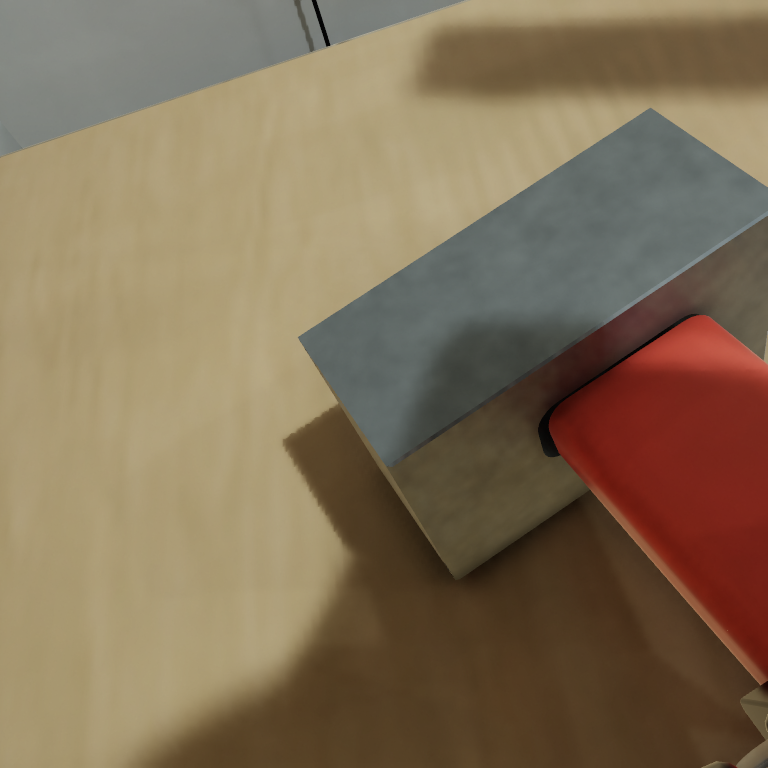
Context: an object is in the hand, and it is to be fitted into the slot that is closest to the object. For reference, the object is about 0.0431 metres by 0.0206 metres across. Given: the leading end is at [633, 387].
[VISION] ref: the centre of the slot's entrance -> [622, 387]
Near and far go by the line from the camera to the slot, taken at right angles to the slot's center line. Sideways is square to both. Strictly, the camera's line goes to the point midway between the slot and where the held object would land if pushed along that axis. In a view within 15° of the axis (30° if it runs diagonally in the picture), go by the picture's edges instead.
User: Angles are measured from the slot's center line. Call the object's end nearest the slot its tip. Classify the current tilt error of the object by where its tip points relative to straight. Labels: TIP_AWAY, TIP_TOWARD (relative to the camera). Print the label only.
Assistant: TIP_AWAY
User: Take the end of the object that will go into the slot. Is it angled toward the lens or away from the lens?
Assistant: Away from the lens
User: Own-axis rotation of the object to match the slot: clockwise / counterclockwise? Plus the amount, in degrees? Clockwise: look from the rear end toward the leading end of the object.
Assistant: Clockwise, 3°
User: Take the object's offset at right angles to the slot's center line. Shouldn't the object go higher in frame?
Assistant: No
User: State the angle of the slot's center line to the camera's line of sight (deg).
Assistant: 64°
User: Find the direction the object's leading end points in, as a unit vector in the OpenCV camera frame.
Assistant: [-0.40, -0.58, 0.71]
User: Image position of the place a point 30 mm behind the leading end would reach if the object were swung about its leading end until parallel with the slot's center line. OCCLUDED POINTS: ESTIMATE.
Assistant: [730, 483]
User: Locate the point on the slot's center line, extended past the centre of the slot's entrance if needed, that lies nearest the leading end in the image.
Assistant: [628, 393]
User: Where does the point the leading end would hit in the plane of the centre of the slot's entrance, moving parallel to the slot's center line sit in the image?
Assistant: [627, 381]
